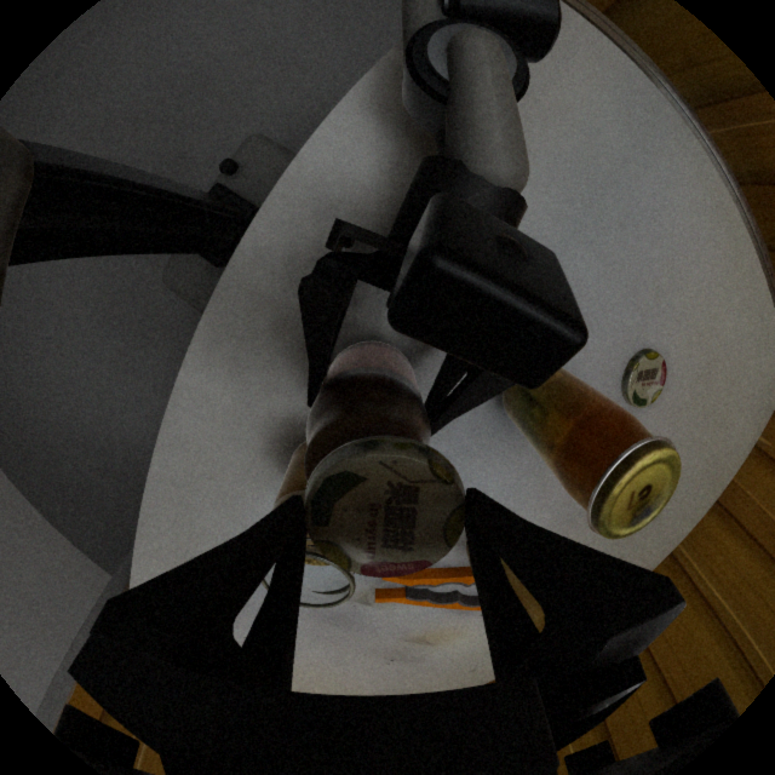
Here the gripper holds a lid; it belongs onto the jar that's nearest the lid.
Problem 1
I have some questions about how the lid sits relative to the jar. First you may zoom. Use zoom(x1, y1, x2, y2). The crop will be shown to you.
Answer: zoom(210, 370, 490, 650)
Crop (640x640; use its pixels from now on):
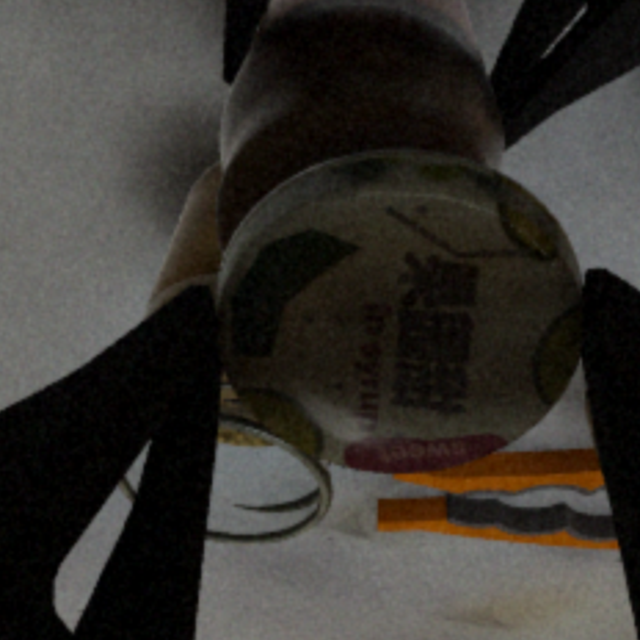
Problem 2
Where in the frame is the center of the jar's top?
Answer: (356, 245)
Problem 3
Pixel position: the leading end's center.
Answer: (399, 314)
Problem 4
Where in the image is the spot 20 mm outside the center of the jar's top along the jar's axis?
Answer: (353, 318)
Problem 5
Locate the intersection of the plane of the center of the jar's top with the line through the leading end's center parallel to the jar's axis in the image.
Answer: (397, 246)
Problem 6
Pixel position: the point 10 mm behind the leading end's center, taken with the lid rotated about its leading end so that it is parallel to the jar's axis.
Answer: (401, 357)
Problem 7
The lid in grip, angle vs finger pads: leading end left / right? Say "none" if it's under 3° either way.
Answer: none
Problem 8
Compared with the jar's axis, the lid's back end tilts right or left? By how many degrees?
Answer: Left, 1°
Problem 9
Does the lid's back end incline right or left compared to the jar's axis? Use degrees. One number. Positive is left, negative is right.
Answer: 1
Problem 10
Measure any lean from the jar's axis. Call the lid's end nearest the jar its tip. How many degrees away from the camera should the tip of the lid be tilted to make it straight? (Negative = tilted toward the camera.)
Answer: -7°
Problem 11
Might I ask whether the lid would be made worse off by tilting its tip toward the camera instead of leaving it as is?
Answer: No
